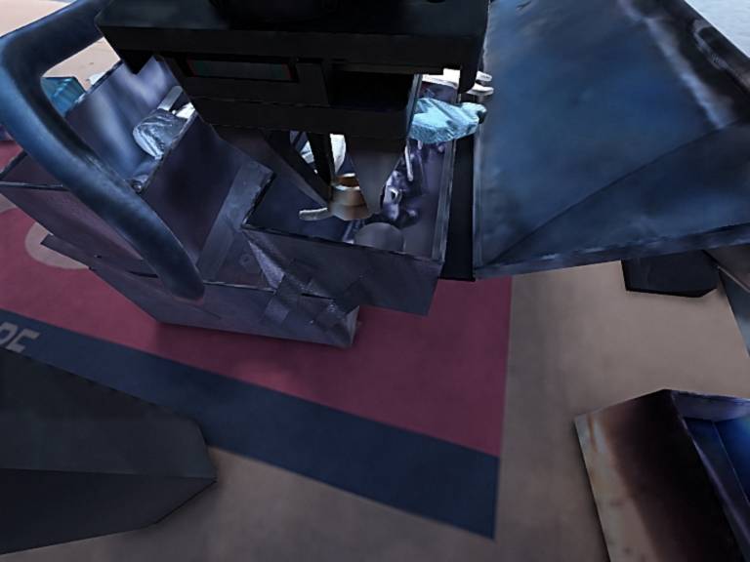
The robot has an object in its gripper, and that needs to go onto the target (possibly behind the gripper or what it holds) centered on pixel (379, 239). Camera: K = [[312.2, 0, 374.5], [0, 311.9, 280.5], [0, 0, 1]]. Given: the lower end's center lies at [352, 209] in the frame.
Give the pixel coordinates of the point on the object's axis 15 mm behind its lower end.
[351, 183]
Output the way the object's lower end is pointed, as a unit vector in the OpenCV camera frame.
[-0.02, 0.75, 0.66]
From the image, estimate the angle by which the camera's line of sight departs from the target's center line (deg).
41°
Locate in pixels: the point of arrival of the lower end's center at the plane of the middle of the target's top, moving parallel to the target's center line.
[354, 232]
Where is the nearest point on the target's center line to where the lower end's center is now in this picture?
[379, 216]
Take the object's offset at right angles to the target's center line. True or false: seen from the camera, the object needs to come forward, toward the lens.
True
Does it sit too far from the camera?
Yes.
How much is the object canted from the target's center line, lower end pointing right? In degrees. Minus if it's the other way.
-1
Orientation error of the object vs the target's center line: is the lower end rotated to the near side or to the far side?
Near side
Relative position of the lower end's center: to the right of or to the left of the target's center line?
Left
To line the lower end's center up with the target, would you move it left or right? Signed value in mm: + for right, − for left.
15
